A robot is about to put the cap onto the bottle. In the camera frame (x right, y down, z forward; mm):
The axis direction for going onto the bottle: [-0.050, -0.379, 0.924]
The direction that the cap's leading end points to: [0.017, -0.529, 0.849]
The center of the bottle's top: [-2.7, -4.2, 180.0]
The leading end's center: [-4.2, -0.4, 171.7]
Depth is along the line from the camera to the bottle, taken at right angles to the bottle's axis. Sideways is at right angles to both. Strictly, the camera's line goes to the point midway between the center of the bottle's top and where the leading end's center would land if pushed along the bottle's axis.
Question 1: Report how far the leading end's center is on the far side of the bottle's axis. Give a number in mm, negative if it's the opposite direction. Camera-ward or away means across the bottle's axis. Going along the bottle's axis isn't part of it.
0.2
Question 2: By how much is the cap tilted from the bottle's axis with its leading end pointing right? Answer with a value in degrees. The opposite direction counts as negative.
5
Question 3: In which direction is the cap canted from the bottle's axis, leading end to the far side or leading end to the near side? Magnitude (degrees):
near side, 9 deg
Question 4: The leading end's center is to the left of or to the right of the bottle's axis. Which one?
left
